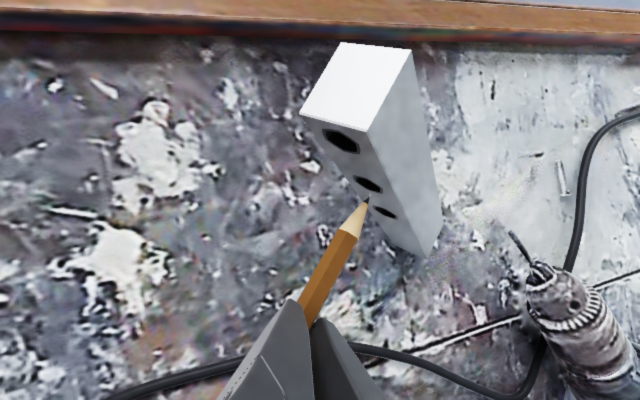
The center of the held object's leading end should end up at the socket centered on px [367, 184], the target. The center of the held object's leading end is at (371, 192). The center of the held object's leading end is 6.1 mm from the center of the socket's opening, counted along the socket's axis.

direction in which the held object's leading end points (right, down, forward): [0.50, -0.83, 0.25]
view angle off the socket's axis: 74 degrees
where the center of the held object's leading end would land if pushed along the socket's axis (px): (380, 176)

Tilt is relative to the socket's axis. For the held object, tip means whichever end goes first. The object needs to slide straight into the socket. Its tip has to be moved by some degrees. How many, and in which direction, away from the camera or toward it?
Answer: 5 degrees, toward the camera.

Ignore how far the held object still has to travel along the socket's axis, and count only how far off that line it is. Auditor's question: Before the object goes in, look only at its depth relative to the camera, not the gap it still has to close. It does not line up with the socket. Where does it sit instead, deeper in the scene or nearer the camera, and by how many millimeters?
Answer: Nearer the camera, 14.7 mm
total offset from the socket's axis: 14.9 mm
